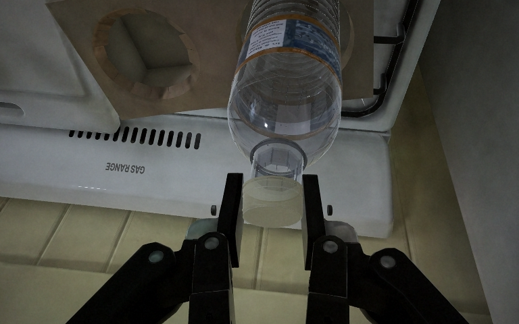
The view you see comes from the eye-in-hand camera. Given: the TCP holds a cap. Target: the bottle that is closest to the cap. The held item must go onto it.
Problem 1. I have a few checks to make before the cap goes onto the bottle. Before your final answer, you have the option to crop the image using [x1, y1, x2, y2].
[210, 120, 320, 230]
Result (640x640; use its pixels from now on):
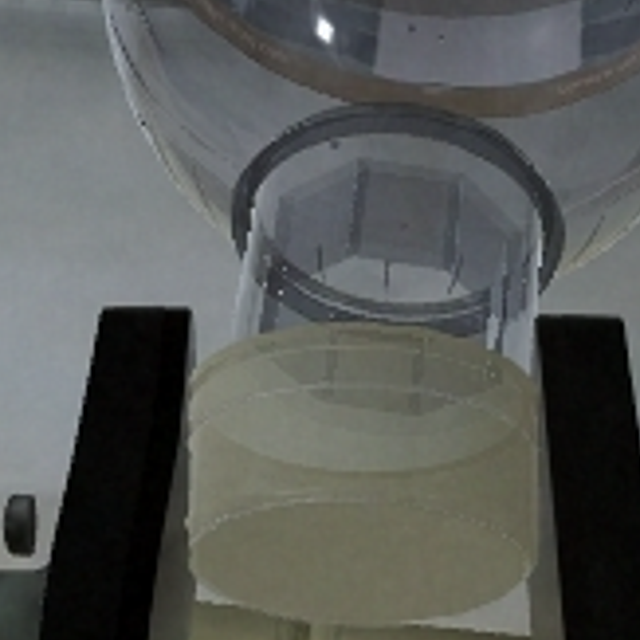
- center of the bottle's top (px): [384, 333]
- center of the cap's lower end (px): [361, 405]
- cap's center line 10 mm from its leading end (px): [358, 526]
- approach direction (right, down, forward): [0.12, -0.74, 0.66]
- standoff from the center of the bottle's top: 11 mm
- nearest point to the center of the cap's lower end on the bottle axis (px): [371, 440]
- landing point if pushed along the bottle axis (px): [374, 298]
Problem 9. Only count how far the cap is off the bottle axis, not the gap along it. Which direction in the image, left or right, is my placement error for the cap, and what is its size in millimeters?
Left, 1 mm
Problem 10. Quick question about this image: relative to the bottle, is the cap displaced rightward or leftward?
It's displaced leftward.
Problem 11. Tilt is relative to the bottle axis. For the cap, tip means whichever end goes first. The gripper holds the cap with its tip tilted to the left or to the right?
The tip is tilted to the left.
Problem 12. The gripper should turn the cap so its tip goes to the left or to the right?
So the tip goes to the right.
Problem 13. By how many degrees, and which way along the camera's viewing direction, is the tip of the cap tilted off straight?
12° toward the camera
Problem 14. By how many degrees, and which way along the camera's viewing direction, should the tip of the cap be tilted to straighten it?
12° away from the camera
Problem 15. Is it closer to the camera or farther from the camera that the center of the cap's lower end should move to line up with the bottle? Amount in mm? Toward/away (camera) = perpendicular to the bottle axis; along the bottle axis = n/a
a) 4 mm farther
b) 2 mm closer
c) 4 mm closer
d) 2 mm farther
a
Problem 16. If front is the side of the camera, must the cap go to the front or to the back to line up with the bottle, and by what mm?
To the back, 4 mm.
